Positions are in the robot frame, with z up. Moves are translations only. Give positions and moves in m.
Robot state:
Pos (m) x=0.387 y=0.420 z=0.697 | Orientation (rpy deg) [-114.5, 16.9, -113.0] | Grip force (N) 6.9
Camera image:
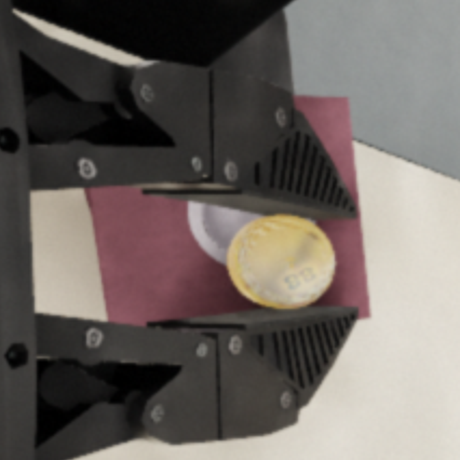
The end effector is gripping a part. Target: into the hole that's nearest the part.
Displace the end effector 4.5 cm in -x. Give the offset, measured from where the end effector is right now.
x=-0.045 y=0.000 z=0.000
